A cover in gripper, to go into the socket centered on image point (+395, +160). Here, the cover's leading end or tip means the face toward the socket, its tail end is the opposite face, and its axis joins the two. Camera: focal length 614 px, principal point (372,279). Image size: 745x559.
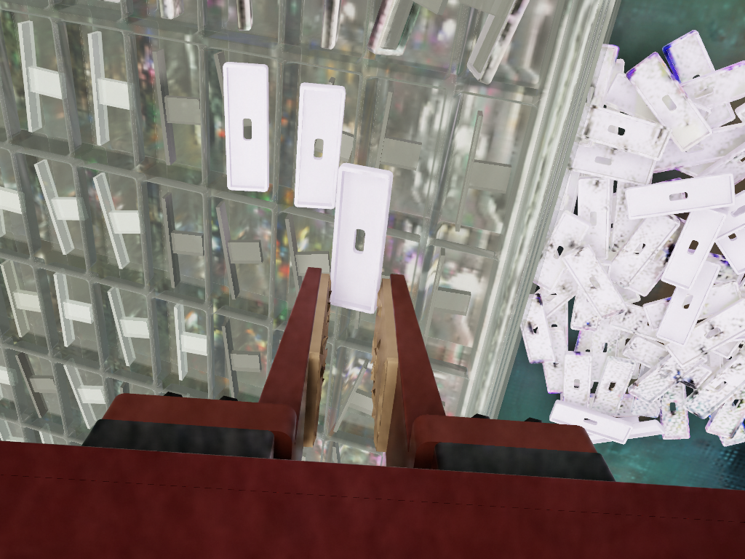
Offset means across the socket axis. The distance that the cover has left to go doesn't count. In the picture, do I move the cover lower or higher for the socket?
Move it higher in the picture.
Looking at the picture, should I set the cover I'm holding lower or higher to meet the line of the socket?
higher
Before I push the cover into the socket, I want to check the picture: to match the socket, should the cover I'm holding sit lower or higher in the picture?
higher
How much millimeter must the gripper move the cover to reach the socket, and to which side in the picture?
1.0 mm to the right
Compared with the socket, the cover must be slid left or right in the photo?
Right
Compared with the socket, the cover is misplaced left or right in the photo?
Left
